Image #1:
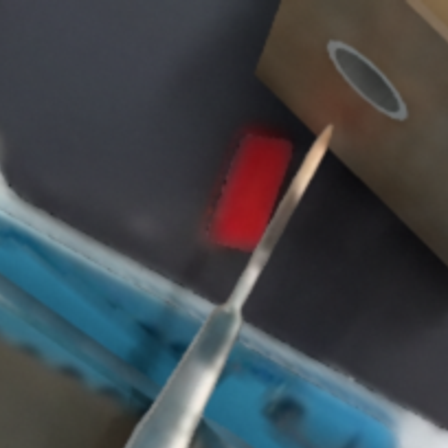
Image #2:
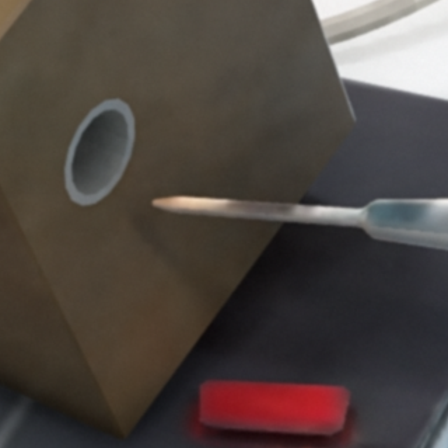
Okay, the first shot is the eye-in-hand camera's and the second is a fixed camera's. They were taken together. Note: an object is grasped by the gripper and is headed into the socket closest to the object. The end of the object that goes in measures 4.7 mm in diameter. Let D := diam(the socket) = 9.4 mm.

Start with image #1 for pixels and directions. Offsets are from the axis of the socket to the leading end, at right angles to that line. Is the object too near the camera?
No

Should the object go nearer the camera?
Yes

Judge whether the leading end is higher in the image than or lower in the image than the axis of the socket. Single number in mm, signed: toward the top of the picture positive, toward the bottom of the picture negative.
-0.9

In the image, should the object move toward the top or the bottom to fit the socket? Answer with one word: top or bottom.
top

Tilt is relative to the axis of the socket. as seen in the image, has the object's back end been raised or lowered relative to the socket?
it's been lowered.

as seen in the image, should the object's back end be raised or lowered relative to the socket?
it should be raised.
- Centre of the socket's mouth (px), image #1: (366, 80)
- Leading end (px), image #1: (331, 124)
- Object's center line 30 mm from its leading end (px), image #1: (207, 354)
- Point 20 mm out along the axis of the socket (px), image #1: (226, 213)
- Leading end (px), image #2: (152, 202)
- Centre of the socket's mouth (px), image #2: (100, 152)
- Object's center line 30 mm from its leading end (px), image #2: (421, 222)
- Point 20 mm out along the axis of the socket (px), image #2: (253, 216)
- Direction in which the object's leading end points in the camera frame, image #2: [-0.95, -0.08, 0.31]
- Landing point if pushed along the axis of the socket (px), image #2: (123, 190)
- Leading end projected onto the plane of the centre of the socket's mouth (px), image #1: (358, 99)

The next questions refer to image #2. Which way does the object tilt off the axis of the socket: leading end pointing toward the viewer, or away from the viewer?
Toward

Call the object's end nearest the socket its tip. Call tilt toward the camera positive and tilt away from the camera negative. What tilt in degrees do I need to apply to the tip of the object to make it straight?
-8.8°
